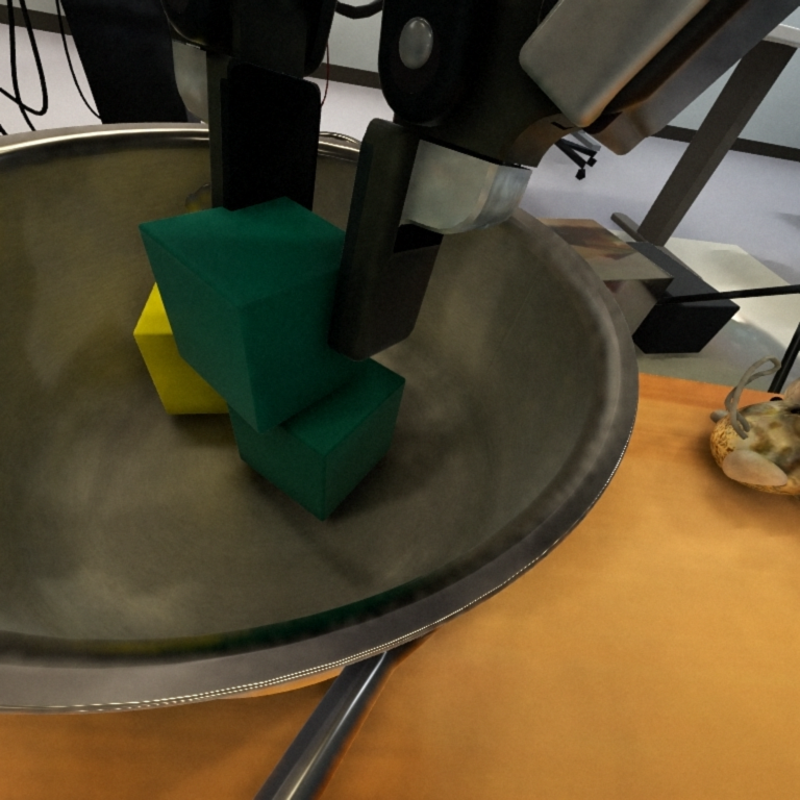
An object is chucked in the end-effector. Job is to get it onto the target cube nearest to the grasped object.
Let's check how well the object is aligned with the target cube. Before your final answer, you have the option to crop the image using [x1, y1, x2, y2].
[0, 130, 470, 600]
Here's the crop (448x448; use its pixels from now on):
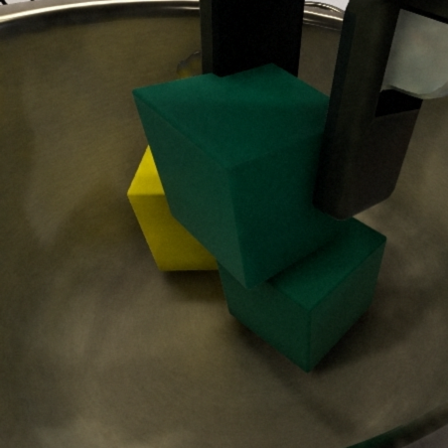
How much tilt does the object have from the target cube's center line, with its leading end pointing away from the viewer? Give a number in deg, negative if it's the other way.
0
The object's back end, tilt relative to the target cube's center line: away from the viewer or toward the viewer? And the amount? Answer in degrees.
0°
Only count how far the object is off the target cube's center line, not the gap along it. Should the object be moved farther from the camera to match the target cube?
No
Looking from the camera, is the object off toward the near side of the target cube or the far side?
Far side
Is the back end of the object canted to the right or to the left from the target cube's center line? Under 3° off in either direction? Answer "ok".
ok
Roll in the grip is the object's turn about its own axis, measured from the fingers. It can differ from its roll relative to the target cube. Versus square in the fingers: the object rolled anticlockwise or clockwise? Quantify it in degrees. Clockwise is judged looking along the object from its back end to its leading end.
clockwise, 5°
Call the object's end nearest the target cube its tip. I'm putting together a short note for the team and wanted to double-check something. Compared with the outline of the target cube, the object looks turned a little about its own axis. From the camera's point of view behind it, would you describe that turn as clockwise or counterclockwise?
Clockwise
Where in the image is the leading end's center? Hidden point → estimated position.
(264, 222)
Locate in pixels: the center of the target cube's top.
(304, 238)
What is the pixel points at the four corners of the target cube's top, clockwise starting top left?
(208, 240), (300, 183), (389, 236), (309, 311)
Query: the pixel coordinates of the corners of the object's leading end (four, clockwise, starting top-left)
(170, 215), (275, 172), (351, 229), (248, 292)
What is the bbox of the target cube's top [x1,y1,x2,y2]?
[208, 183, 389, 311]
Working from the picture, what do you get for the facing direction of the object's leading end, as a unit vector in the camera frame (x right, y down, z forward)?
[-0.16, 0.68, 0.72]
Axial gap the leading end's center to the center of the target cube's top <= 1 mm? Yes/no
yes
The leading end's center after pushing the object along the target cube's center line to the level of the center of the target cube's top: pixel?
(264, 224)
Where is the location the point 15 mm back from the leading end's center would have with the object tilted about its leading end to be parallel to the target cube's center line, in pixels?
(259, 169)
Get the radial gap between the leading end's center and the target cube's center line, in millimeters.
10.2 mm
